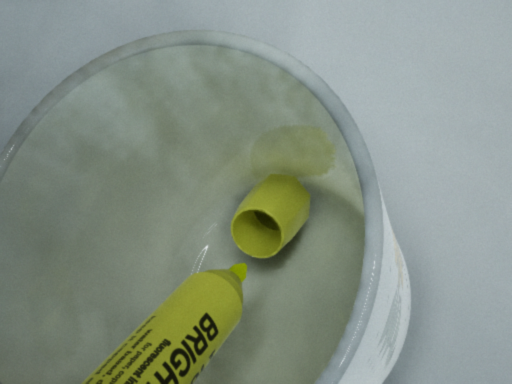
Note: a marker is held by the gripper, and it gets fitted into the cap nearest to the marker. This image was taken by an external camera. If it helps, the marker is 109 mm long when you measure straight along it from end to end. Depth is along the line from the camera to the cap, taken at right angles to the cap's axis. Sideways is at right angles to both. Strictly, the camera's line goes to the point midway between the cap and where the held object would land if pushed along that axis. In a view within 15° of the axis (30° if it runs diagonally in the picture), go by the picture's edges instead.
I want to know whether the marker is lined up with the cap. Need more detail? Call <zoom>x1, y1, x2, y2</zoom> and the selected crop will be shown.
<zoom>160, 170, 340, 350</zoom>
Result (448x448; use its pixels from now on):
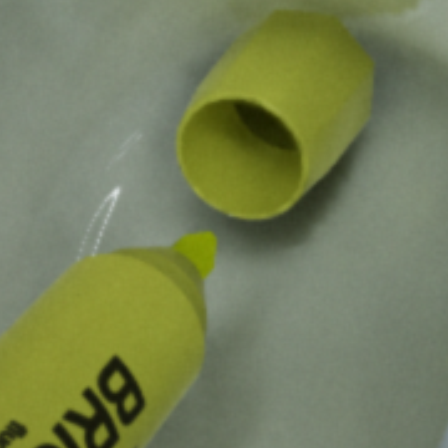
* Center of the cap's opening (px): (240, 157)
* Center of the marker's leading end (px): (202, 243)
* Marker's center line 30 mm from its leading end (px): (58, 409)
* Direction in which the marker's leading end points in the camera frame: [0.40, -0.39, 0.83]
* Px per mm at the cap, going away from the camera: 7.4
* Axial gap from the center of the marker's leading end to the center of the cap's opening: 21.2 mm
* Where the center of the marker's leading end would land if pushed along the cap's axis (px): (270, 152)
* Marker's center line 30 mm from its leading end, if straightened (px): (77, 410)
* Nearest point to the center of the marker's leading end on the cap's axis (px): (170, 248)

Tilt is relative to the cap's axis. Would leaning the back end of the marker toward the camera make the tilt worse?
No

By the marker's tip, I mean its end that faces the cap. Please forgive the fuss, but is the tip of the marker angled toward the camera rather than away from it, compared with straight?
Yes

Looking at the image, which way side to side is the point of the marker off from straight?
Right

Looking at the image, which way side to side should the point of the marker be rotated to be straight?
Left

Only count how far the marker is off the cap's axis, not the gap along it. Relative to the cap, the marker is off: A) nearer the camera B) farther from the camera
A
